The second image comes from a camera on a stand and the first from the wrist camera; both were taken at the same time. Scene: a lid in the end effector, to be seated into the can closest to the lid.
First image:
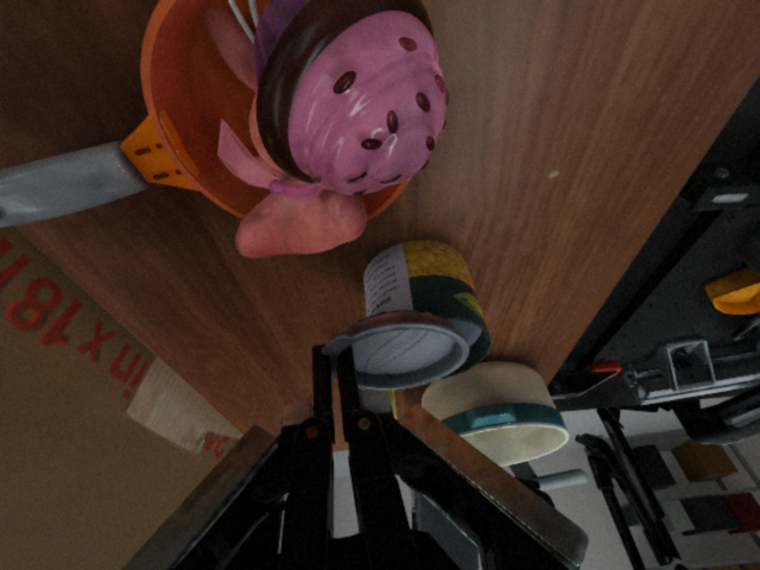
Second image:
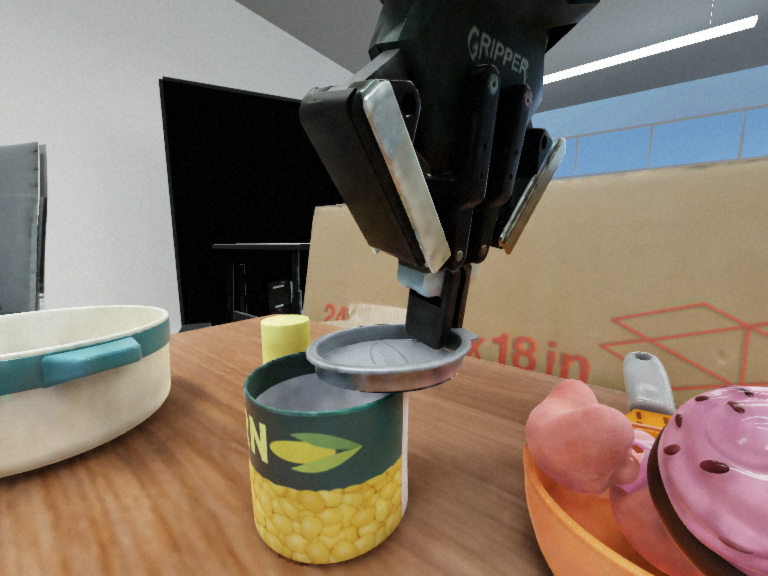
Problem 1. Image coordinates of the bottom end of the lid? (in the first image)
(396, 345)

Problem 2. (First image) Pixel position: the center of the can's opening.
(429, 353)

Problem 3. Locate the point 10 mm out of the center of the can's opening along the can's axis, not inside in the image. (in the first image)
(433, 370)

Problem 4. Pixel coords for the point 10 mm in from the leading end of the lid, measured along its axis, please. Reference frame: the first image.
(398, 364)

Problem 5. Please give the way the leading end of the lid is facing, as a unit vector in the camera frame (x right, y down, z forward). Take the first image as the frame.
[-0.08, -0.76, 0.64]

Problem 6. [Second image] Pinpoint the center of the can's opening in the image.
(329, 373)

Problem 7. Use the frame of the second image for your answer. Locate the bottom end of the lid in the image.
(388, 362)

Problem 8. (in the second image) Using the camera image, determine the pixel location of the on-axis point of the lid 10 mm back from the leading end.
(388, 339)

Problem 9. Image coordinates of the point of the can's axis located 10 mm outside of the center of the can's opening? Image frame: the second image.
(328, 349)

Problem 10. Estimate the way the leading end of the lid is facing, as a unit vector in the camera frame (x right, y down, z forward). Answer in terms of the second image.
[0.03, 0.99, 0.13]

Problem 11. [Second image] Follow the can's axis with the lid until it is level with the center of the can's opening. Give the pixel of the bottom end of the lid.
(388, 369)

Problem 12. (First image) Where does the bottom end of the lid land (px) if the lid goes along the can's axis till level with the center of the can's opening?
(395, 339)

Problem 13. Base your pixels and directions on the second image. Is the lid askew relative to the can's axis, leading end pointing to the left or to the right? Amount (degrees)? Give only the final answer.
1.5° right

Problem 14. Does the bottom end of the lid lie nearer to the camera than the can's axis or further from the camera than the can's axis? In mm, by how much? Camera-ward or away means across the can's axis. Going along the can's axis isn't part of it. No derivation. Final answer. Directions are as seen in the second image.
1 mm further

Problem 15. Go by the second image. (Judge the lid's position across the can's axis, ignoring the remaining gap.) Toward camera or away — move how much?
1 mm toward the camera.

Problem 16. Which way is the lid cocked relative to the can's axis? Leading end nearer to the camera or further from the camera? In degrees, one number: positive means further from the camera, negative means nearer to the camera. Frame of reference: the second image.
-0.7

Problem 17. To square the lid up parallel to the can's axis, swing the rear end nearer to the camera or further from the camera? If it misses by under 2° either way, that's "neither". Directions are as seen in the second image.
neither

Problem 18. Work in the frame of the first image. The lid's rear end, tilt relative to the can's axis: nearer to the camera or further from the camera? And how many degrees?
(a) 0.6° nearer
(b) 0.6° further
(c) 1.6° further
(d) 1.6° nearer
c

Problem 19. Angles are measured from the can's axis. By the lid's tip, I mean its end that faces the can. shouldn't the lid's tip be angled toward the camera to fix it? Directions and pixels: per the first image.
no
